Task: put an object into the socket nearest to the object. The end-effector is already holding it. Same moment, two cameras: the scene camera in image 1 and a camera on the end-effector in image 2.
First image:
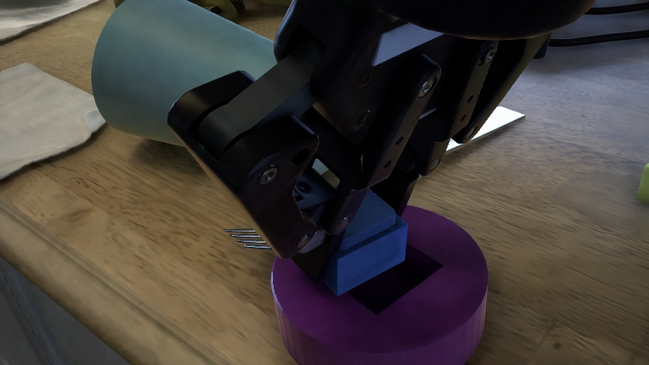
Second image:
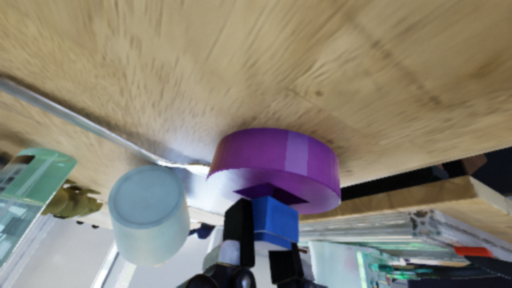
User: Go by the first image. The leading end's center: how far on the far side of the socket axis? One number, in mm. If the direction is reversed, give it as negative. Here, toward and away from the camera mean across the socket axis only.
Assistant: 4

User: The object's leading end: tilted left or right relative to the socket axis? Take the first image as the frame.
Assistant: left

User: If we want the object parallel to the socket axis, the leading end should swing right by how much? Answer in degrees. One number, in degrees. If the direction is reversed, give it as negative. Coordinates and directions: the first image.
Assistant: 4.0

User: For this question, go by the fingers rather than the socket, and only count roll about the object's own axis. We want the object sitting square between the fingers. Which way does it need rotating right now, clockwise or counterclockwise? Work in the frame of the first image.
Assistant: It needs rotating counterclockwise, by 8.7°.

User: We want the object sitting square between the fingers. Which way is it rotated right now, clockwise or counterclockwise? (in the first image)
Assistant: Right now it's rotated clockwise, by 8.7°.

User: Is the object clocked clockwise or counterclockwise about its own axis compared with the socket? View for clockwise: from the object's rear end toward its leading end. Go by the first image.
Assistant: clockwise

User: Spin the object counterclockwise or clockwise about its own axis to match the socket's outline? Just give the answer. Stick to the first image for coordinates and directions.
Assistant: counterclockwise

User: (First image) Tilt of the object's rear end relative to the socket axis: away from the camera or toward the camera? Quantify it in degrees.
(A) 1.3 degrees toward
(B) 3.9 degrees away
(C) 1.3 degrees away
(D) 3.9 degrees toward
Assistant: D

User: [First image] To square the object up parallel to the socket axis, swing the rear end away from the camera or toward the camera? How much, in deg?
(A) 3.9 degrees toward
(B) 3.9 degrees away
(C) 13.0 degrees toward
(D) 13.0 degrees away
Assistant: B
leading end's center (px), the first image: (347, 253)
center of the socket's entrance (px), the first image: (377, 266)
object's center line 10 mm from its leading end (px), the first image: (347, 234)
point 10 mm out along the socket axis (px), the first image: (376, 246)
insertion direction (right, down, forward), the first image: [0.09, 0.82, 0.57]
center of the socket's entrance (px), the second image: (269, 196)
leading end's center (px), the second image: (265, 207)
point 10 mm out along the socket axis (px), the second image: (267, 212)
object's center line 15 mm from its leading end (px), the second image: (263, 231)
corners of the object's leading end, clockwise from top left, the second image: (233, 203), (268, 195), (299, 211), (263, 216)
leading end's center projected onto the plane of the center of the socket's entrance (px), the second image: (266, 201)
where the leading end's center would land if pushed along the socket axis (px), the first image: (347, 261)

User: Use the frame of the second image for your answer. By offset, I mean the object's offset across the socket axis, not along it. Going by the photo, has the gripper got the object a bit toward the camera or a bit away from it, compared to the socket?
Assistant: A bit away from the camera, 12 mm.

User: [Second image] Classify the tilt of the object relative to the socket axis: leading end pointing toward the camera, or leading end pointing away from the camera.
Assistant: away

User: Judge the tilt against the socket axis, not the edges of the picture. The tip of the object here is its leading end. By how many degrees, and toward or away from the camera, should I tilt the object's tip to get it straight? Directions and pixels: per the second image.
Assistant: 4.6 degrees, toward the camera.
